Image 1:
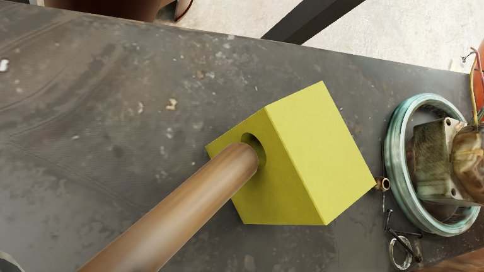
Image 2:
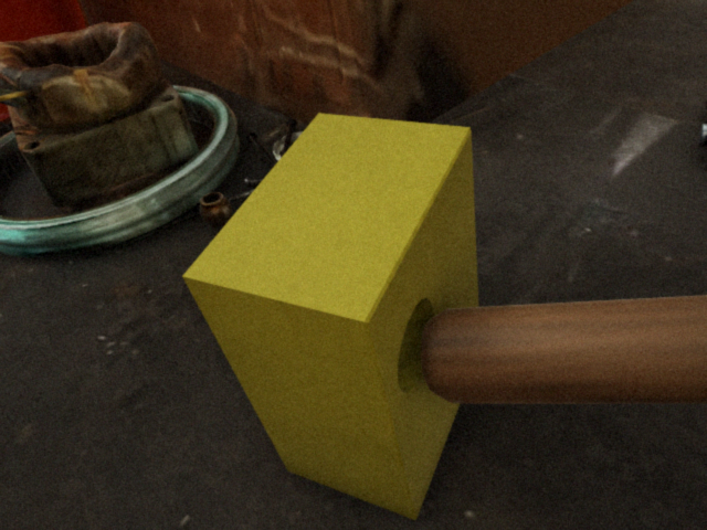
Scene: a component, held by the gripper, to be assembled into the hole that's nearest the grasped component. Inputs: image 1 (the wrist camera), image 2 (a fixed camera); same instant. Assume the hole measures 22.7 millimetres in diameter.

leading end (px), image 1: (246, 154)
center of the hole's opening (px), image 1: (253, 150)
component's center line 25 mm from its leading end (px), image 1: (218, 179)
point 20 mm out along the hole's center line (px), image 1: (224, 165)
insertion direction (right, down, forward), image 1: [0.78, -0.38, 0.50]
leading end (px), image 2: (431, 355)
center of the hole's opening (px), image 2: (416, 345)
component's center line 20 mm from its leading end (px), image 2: (516, 353)
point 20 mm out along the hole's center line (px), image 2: (500, 367)
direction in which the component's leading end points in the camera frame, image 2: [-0.90, 0.09, 0.43]
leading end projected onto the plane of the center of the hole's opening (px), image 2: (418, 352)
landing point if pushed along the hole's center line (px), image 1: (250, 152)
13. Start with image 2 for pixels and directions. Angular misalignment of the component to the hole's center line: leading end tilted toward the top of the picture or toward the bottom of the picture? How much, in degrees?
15.2° down
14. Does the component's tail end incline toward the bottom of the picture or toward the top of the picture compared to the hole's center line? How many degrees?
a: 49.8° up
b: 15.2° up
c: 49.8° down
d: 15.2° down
b
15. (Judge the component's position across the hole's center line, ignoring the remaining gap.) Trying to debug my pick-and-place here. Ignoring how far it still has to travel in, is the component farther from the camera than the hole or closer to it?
Farther
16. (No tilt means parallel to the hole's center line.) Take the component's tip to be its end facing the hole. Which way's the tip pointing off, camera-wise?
Away from the camera.
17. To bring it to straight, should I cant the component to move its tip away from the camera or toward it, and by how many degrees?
Tip toward the camera, 3.9°
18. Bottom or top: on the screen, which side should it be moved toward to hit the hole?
top
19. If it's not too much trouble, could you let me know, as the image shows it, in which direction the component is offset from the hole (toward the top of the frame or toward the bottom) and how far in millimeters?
Toward the bottom of the frame, 1.5 mm
